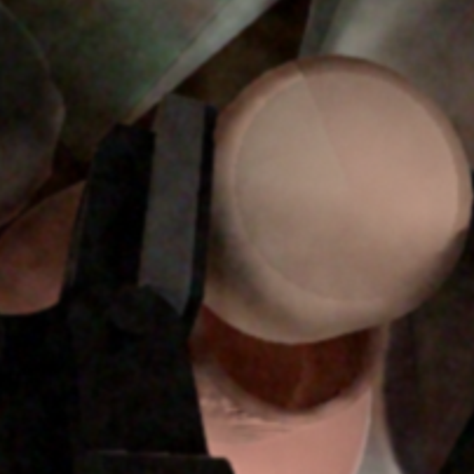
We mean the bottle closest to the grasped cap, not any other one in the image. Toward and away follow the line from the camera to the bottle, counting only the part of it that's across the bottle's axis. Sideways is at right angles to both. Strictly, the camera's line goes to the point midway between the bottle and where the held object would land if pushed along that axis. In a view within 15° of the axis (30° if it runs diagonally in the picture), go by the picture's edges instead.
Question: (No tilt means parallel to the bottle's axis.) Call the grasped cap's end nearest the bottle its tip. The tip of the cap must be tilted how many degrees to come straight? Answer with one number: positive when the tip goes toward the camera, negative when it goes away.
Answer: +10°
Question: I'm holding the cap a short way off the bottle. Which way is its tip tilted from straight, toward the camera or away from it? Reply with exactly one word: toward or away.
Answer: away
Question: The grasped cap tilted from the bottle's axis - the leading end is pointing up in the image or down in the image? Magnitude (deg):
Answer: 1° up
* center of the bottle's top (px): x=290, y=313
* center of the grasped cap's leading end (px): x=290, y=218
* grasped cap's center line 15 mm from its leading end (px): x=319, y=201
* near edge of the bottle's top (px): x=203, y=367
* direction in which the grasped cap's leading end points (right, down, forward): [-0.18, 0.24, 0.95]
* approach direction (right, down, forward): [-0.31, 0.34, 0.89]
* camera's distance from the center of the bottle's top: 21.3 cm
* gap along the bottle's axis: 5.6 mm
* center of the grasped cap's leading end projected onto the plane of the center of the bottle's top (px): x=276, y=228
